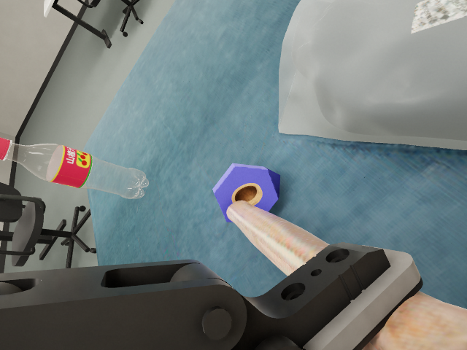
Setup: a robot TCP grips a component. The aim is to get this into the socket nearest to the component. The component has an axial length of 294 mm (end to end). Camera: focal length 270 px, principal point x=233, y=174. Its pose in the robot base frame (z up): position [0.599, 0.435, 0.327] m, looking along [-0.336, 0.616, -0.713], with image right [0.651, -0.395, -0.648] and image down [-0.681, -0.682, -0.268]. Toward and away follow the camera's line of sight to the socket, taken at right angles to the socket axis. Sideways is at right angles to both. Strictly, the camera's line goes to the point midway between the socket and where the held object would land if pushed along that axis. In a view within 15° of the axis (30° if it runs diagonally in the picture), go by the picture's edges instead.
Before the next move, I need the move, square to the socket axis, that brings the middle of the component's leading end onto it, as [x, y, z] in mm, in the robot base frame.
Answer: [17.8, 5.0, -1.6]
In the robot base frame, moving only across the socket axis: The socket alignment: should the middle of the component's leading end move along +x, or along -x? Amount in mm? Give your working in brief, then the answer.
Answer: Move right ≈ 16.9 mm, along [0.90, 0.03, -0.43]
Move farther from the camera ≈ -7.6 mm, along [-0.34, -0.58, -0.74]
x: 16.9 × 0.9 + -7.6 × -0.34 = 17.8 mm
=> +x, 17.8 mm
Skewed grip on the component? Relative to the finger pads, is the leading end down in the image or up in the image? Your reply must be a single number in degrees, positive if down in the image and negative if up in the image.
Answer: 0
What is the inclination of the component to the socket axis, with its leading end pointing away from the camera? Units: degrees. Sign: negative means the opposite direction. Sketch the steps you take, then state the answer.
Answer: If it were straight, the component would be seen about 24° from end-on
It's seen about 12° from end-on
Its tail end leans 24 - 12 = 12° closer to the camera, so its leading end points farther from the camera
=> 12
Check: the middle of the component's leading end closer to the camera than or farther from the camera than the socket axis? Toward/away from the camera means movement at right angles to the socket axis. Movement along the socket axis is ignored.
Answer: farther
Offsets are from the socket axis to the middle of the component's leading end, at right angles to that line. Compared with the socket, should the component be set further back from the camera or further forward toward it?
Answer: Further forward
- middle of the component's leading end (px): x=238, y=210
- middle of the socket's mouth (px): x=247, y=196
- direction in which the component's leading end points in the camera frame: [-0.16, 0.00, 0.99]
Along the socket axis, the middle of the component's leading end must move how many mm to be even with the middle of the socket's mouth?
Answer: Can't tell exactly at this size: roughly 0 to 21 mm. A closer look would help.
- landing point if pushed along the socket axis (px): x=237, y=209
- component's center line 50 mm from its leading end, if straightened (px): x=248, y=229
